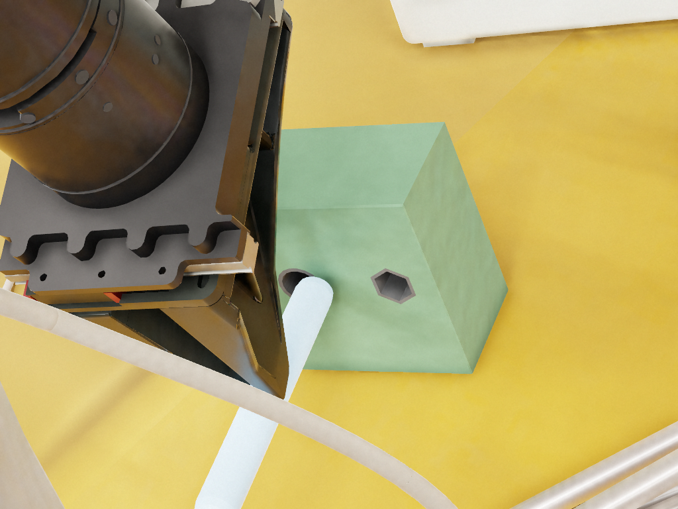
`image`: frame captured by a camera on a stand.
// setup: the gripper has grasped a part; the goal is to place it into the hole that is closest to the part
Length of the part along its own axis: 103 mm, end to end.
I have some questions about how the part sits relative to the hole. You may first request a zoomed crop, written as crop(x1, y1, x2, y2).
crop(230, 210, 380, 360)
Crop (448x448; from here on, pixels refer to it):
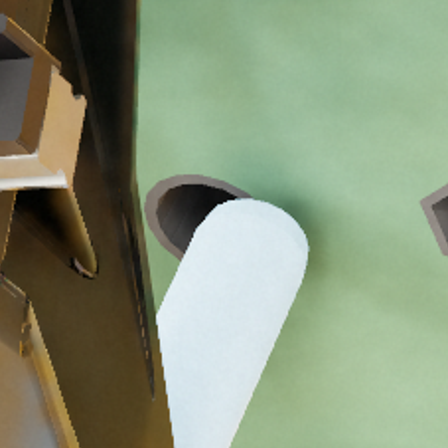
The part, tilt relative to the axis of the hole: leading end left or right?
Left
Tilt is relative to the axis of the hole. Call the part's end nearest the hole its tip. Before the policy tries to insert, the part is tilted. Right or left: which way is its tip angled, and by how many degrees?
Left, 3 degrees
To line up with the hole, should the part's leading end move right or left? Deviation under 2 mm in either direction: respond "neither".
Left
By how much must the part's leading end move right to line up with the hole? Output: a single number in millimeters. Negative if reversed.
-4.9
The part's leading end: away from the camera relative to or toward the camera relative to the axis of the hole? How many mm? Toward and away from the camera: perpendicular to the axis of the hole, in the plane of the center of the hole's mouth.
7.7 mm toward
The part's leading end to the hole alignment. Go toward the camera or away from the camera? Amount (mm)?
7.7 mm away
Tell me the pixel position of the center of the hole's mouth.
(213, 227)
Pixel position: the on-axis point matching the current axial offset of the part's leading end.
(202, 249)
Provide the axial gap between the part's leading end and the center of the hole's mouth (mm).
3.7
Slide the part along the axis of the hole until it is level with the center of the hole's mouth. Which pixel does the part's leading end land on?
(271, 210)
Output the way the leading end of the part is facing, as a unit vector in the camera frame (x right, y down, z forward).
[0.30, -0.68, 0.67]
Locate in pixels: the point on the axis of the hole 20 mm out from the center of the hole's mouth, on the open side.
(148, 348)
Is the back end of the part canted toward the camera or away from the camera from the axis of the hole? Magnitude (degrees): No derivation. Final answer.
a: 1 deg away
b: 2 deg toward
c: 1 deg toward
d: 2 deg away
b
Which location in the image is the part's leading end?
(259, 232)
